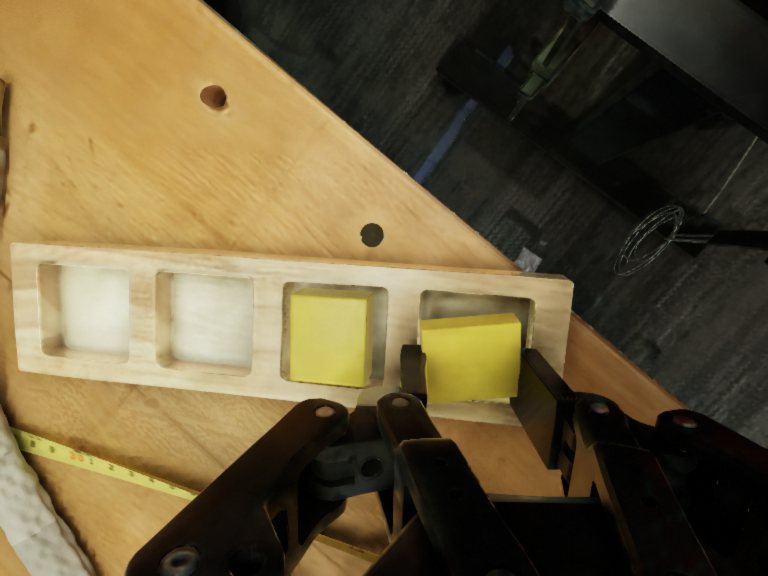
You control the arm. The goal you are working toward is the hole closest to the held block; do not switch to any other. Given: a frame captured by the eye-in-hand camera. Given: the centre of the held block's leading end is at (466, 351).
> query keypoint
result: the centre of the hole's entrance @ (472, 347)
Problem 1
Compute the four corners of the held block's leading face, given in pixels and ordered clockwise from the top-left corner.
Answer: (417, 319), (513, 312), (514, 382), (422, 389)
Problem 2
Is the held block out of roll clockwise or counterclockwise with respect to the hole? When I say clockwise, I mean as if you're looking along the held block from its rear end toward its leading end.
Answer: Counterclockwise
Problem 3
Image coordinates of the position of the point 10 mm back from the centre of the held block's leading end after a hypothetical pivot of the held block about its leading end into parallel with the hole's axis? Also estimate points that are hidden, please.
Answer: (467, 360)
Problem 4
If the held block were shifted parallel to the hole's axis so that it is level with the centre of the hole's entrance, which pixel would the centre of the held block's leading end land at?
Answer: (466, 349)
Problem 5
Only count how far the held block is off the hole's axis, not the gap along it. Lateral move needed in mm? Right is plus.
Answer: 2.1 mm
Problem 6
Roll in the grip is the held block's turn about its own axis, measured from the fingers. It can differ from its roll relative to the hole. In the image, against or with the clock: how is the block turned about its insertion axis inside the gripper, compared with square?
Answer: against the clock
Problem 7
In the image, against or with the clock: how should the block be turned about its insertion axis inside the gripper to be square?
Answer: with the clock
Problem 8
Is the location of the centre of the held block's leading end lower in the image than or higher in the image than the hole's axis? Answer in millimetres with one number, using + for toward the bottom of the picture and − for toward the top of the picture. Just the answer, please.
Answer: 0.5
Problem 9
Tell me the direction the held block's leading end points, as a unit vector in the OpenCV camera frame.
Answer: [0.00, -0.27, 0.96]
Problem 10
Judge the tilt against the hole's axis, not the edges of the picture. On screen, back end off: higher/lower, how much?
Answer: Lower, 8°
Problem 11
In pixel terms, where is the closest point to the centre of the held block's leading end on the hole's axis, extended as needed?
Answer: (473, 350)
